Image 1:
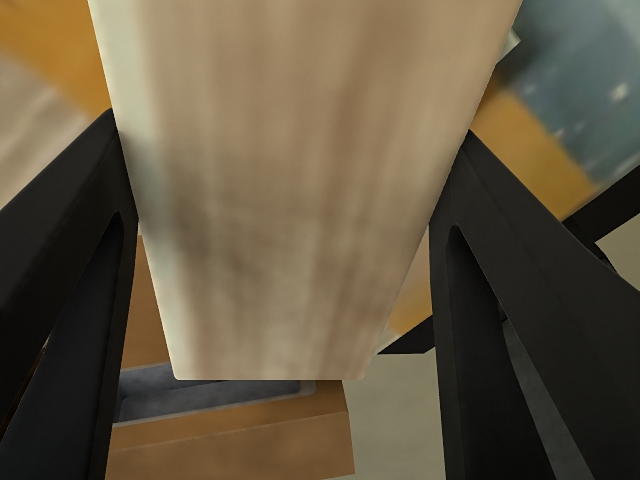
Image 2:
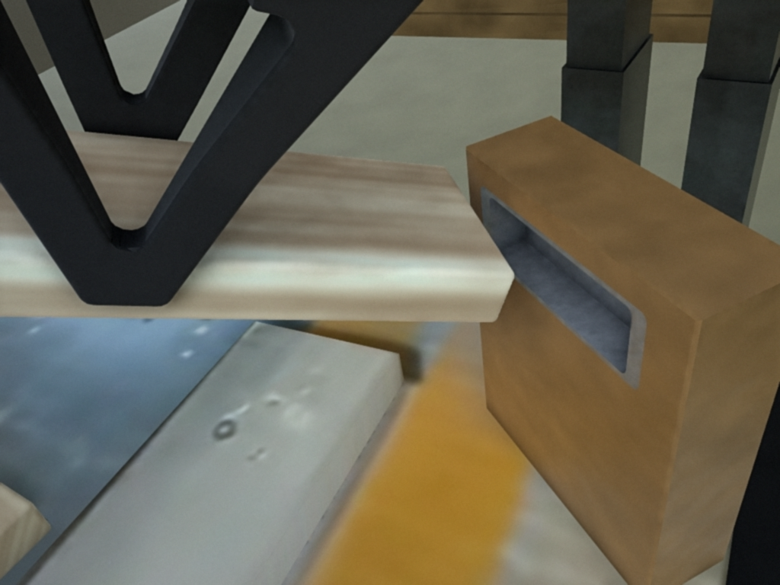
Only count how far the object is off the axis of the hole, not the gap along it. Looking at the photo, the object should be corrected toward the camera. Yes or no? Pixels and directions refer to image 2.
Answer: Yes
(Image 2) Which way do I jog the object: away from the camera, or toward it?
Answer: toward
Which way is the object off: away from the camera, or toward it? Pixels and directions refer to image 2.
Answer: away
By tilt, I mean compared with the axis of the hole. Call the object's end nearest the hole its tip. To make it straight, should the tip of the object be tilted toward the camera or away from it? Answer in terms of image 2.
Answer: The tip should be tilted 8° toward the camera.
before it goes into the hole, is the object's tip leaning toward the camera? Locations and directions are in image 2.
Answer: no
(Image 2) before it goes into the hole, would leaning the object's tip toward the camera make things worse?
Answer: no
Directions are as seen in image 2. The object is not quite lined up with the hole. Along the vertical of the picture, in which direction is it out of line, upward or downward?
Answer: Upward
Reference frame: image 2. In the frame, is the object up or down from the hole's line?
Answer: It's up from the line in the frame.
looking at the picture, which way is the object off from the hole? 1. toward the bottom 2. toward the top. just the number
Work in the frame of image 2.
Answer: 2
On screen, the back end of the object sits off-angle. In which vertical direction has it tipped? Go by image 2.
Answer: Up
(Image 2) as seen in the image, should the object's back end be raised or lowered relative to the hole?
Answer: it should be lowered.
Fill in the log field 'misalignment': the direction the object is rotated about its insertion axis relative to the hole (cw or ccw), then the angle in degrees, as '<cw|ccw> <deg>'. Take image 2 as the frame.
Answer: cw 5
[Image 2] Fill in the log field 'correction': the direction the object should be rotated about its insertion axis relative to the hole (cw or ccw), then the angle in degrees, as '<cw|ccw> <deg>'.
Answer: ccw 5
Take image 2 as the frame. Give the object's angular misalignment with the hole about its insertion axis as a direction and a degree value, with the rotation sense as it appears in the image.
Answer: clockwise 5 deg
